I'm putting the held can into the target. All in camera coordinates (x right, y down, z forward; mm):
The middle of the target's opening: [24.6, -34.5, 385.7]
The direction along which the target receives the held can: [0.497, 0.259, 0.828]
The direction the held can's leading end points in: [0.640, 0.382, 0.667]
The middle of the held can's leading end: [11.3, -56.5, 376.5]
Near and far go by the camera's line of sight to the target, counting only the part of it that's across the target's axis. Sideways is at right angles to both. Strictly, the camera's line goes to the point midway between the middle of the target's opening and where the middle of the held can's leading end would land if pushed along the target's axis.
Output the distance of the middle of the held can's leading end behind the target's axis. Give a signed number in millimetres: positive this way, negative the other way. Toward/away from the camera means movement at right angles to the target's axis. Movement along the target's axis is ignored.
+15.6
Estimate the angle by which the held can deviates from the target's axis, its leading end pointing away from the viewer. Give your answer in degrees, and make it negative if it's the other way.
-14
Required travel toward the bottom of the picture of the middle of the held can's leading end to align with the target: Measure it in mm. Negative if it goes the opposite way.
+10.2
